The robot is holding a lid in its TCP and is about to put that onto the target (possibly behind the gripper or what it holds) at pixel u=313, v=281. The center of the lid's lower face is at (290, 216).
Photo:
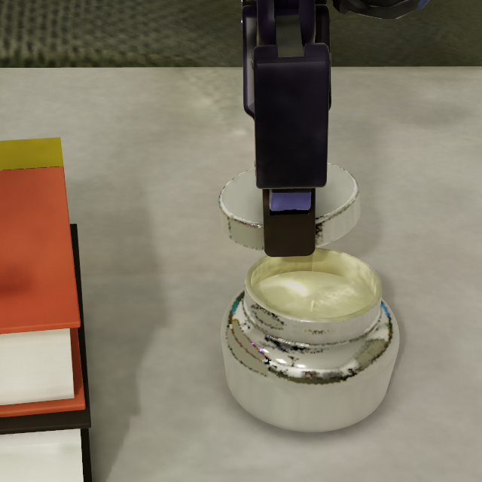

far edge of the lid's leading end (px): (293, 183)
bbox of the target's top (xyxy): [244, 245, 382, 320]
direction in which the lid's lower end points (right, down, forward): [0.12, 0.86, 0.50]
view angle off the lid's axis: 61 deg
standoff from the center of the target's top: 20 mm
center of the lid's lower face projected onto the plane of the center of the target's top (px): (288, 253)
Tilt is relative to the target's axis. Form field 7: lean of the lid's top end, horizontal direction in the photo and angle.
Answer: Left, 8°
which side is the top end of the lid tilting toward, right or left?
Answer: left
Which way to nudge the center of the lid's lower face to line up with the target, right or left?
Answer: right
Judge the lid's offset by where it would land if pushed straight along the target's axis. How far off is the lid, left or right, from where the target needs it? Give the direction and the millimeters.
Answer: 12 mm left
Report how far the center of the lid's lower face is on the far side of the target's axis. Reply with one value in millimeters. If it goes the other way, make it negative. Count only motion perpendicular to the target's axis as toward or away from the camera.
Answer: 23
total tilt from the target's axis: 8 deg
